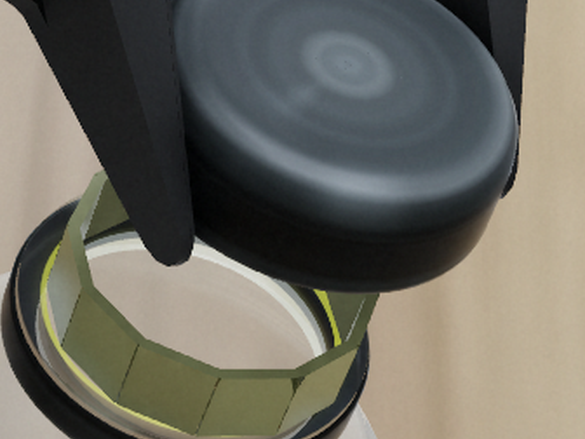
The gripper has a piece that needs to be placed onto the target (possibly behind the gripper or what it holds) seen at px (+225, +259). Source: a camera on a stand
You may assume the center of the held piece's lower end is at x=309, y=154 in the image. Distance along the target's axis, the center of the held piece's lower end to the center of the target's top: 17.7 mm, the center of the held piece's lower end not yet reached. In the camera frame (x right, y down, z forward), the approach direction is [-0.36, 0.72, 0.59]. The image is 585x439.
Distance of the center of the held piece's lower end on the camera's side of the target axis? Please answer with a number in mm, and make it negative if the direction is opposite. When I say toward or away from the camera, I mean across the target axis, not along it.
-1.2
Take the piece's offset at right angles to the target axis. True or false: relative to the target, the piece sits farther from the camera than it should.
True
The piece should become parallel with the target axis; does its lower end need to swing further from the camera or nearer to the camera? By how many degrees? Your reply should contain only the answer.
0 degrees
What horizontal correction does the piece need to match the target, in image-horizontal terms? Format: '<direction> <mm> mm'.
left 4.1 mm
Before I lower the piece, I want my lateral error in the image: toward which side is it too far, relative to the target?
The right.
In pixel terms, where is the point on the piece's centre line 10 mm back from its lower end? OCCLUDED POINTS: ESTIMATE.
x=338, y=87
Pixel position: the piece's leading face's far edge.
x=353, y=43
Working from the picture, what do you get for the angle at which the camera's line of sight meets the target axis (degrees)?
46 degrees
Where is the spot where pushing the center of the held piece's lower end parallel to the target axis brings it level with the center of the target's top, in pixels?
x=262, y=266
